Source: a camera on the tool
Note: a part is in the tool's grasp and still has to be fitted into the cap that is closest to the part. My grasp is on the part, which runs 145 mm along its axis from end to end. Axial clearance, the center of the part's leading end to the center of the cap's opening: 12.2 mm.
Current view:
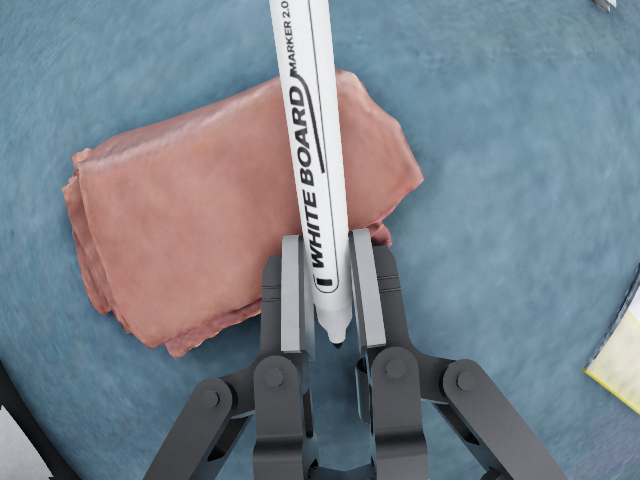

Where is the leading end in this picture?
(338, 347)

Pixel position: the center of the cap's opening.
(372, 364)

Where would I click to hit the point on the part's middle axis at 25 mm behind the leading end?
(333, 300)

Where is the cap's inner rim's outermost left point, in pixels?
(357, 365)

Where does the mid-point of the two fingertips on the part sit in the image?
(329, 264)

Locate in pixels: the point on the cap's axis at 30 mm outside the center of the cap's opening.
(368, 302)

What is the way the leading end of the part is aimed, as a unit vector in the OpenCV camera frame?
[0.11, 0.88, 0.46]

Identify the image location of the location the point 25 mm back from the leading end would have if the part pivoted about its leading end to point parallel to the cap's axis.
(331, 291)

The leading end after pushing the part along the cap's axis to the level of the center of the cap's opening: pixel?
(341, 371)

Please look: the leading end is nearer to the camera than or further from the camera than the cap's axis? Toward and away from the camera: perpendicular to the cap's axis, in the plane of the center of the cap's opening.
Nearer

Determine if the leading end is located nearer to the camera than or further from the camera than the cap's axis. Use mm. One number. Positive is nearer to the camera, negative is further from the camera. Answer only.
+3

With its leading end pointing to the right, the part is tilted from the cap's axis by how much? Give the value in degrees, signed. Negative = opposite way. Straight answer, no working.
-1

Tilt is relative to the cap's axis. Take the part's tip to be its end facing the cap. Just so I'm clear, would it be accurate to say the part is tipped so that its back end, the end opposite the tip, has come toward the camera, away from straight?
Yes
